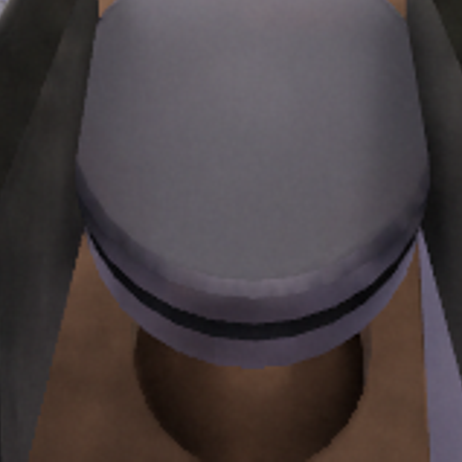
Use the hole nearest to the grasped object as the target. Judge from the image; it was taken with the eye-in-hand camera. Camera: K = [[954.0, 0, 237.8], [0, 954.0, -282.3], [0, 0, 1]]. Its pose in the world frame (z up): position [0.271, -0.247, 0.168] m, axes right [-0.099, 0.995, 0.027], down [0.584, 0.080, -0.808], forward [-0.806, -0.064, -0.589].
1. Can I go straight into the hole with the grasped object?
No. Move the grasped object 1.3 mm right and 10.6 mm away from the camera. Then push it straight in.
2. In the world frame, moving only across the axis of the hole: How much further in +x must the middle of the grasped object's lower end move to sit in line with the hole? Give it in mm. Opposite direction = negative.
-10.6
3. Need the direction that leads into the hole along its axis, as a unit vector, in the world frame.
[0.00, 0.00, -1.00]
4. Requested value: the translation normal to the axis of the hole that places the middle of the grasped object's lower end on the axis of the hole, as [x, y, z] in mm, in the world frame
[-10.6, 1.2, 0.0]
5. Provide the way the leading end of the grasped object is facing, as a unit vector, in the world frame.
[0.00, 0.03, -1.00]
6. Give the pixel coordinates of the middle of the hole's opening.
(251, 327)
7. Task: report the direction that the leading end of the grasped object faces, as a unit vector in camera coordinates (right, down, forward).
[0.01, 0.81, 0.59]
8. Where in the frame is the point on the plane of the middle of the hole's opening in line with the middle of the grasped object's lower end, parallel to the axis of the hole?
(235, 410)
